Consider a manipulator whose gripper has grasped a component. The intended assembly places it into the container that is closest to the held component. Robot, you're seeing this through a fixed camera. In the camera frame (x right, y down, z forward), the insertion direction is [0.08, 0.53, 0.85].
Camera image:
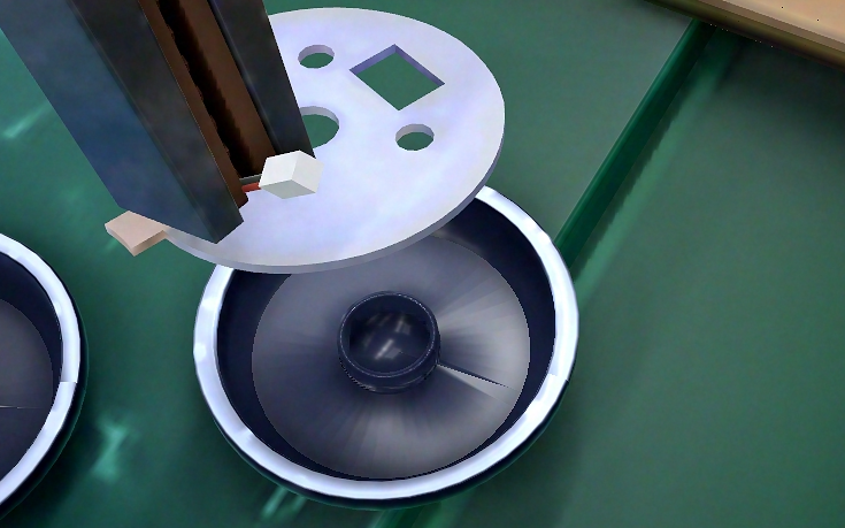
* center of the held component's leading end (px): (299,143)
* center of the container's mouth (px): (384,321)
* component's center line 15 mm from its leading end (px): (284,62)
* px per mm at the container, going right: 5.8
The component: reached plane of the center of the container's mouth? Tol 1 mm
no
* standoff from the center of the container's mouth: 51.0 mm
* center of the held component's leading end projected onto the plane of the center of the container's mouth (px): (346,321)
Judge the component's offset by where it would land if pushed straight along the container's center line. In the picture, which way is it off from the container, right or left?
left
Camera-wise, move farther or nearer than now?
Nearer
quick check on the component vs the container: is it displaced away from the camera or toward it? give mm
away from the camera, 1.6 mm
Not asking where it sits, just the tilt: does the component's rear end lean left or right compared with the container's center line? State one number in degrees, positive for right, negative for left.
3
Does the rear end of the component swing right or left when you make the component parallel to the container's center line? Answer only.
left
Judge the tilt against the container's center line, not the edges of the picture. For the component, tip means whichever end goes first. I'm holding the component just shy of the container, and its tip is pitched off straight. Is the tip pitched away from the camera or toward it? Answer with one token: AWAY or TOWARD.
TOWARD
